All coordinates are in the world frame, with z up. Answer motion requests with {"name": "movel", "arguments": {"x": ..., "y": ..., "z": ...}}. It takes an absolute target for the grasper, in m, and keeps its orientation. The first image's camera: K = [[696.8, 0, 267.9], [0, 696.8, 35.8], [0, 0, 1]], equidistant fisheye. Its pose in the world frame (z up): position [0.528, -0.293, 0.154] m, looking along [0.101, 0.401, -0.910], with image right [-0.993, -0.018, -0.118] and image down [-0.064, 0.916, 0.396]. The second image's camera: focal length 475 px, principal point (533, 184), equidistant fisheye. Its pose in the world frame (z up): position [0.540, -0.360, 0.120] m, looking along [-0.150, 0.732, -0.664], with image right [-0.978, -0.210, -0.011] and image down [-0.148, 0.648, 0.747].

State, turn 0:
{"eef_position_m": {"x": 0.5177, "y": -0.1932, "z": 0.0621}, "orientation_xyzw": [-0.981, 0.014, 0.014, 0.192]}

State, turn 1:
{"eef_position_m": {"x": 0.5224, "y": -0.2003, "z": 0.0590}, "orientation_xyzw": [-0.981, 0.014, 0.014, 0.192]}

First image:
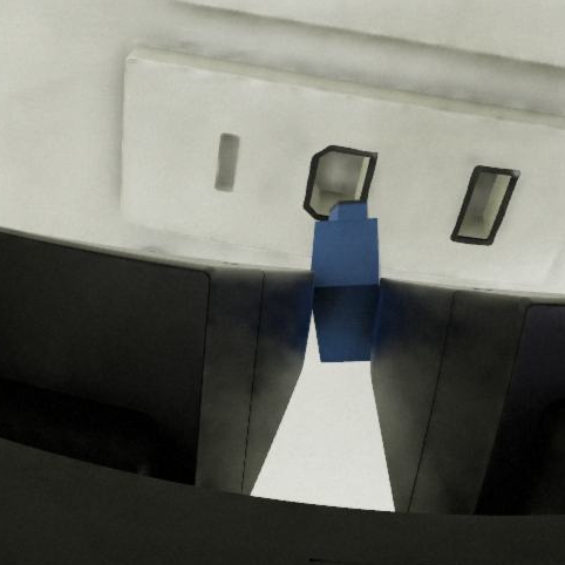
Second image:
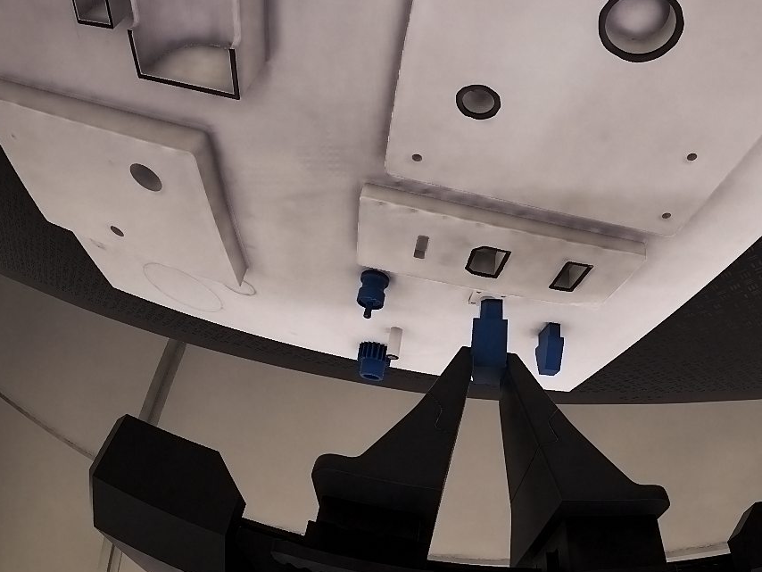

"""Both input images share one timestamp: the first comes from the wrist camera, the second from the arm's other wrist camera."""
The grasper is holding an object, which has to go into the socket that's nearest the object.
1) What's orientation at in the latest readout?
[-0.981, 0.014, 0.014, 0.192]
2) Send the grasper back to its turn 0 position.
{"name": "movel", "arguments": {"x": 0.5177, "y": -0.1932, "z": 0.0621}}
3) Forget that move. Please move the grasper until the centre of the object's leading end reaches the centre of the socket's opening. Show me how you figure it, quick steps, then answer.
Now at {"x": 0.5224, "y": -0.2003, "z": 0.0590}
Move by {"x": 0.0031, "y": 0.0058, "z": -0.0237}
x: 0.5224 + 0.0031 = 0.5255
y: -0.2003 + 0.0058 = -0.1945
z: 0.0590 - 0.0237 = 0.0353
Final answer: {"name": "movel", "arguments": {"x": 0.5255, "y": -0.1945, "z": 0.0353}}
